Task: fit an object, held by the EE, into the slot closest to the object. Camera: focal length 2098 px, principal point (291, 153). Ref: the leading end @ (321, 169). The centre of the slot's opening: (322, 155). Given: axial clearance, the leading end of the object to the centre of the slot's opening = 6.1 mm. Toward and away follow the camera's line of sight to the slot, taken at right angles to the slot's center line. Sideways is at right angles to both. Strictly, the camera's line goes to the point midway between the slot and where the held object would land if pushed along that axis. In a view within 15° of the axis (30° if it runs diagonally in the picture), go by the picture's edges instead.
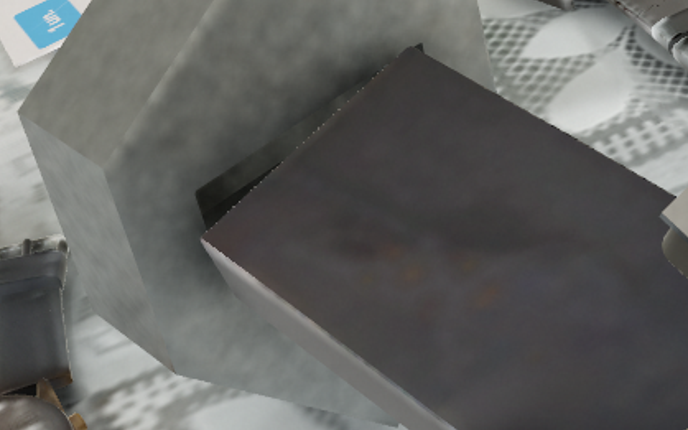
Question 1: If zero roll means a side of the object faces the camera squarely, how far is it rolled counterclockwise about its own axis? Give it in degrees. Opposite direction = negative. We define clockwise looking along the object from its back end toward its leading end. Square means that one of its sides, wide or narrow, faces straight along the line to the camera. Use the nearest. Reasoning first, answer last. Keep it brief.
Across its leading end, its midline runs from (215, 267) to (423, 75)
Square to the camera, that would run from (238, 289) to (404, 49)
So it's rolled about 19° clockwise
Final answer: -19
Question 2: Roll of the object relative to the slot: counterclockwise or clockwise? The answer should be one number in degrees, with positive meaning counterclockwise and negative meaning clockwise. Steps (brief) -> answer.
Across its leading end, its midline runs from (215, 267) to (423, 75)
Matched to the slot, that would run from (206, 245) to (429, 97)
So it's rolled about 13° counterclockwise
Final answer: +13
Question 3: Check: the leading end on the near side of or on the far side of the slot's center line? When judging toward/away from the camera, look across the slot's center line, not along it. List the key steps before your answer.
Leading end at (321, 169), slot at (322, 155)
Gap along the axis ≈ 6.1 mm
Pushed straight in, it lands at (304, 159)
Its miss has a component of 13.1 px to the near side
Scale that way ≈ 3.12 px/mm
Offset = 13.1 / 3.12 = 4.2 mm
Final answer: Near side
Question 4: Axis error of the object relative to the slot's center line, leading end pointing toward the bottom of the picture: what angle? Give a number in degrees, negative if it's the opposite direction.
-3
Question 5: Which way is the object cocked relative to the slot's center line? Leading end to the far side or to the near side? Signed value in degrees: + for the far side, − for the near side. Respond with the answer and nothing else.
-4
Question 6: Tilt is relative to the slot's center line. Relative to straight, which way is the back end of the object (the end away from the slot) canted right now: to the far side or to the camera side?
Far side
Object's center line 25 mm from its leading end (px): (392, 218)
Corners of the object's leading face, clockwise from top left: (197, 237), (408, 43), (437, 105), (233, 295)
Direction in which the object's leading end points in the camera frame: [-0.61, -0.43, 0.67]
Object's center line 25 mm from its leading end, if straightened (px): (391, 210)
